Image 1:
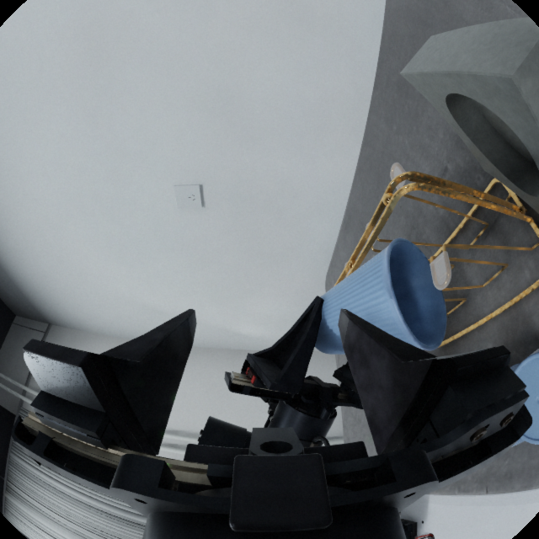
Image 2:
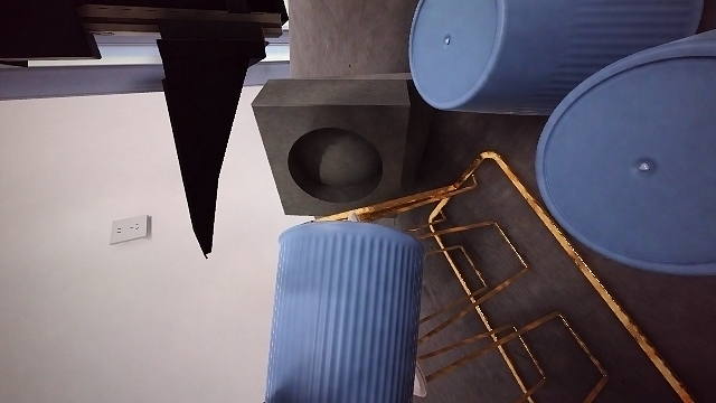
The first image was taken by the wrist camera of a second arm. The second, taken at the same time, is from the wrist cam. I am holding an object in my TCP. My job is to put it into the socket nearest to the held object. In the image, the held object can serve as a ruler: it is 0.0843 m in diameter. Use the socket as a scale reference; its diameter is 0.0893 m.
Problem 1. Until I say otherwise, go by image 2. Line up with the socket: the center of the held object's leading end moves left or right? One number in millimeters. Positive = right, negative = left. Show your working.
Leading end at (352, 250), socket at (335, 169)
Gap along the axis ≈ 109.8 mm
Pushed straight in, it lands at (360, 143)
Its miss has a component of 21.7 px right
Scale that way ≈ 1.11 px/mm
Offset = 21.7 / 1.11 = 19.5 mm
Answer: -19.5
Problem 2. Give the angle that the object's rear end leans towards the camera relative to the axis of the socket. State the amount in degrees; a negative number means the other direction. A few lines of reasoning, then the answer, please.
If it were straight, the object would be seen about 56° from end-on
It's seen about 72° from end-on
Its rear end leans 72 - 56 = 16° away from the camera, so its leading end points towards the camera
Answer: -16
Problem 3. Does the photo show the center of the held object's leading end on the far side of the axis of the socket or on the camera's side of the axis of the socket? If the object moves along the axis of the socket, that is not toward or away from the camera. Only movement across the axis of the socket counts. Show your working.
Image 2: leading end at (352, 250), socket at (335, 169)
Image 1: leading end at (422, 291), socket at (494, 144)
Let g be the gap along the axis, d the offset away from image 2's camera, and s the offset to the right in image 2
s ≈ 19.5 mm
In image 2 it looks 43.9 mm out along the axis: 0.64 g + 0.77 d - 0.05 s = 43.9
In image 1 it looks 101.8 mm out along the axis: 0.95 g + 0.21 d + 0.22 s = 101.8
Solving: g = 110.0 mm, d = -33.1 mm
Answer: Camera's side
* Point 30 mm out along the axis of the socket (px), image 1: (468, 173)
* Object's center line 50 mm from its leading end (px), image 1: (371, 311)
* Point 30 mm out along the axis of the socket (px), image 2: (331, 191)
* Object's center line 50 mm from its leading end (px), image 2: (343, 347)
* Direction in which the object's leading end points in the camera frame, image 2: [0.08, -0.88, 0.47]
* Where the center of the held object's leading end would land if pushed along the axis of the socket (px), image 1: (534, 187)
